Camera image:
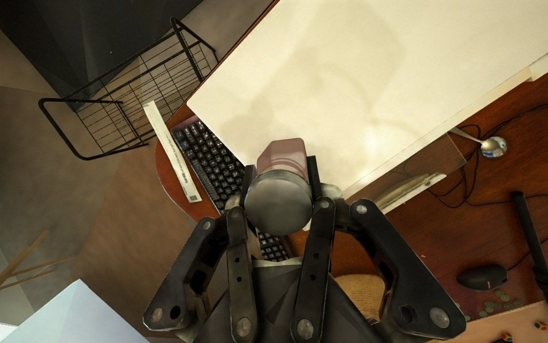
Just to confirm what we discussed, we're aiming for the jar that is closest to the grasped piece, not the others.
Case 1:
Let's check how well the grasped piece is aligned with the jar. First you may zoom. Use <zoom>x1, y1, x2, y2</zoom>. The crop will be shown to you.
<zoom>240, 140, 340, 240</zoom>
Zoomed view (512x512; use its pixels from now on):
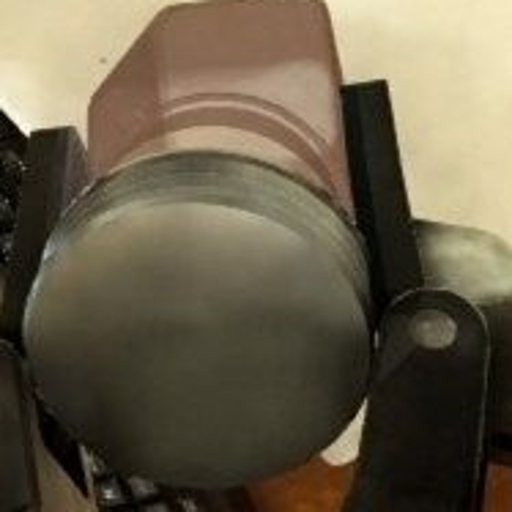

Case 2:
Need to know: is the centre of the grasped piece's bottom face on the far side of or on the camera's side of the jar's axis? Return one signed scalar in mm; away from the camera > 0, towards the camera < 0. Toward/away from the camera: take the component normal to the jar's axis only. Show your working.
Leading end at [206, 301], jar at [210, 255]
Gap along the axis ≈ 10.6 mm
Pushed straight on, it lands at [209, 267]
Its miss has a component of 11.3 px away from the camera
Scale that way ≈ 6.58 px/mm
Offset = 11.3 / 6.58 = 1.7 mm
=> +1.7

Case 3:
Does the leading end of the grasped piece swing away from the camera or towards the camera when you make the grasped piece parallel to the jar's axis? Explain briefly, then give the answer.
Leading end at [206, 301]
10 mm back along its center line: [201, 348]
If it were straight, that would be at [203, 339]
The difference has a component of 9.3 px away from the camera
At about 7.43 px/mm, that's 9.3 / 7.43 = 1.3 mm
Its tail end leans asin(1.3 / 10) = 7° that way, so its leading end points towards the camera
=> away

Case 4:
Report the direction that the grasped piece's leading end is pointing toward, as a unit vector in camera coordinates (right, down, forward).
[0.10, -0.43, 0.90]

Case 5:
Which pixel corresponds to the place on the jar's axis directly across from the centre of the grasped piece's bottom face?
[207, 289]

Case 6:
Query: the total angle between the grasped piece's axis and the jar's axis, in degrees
7
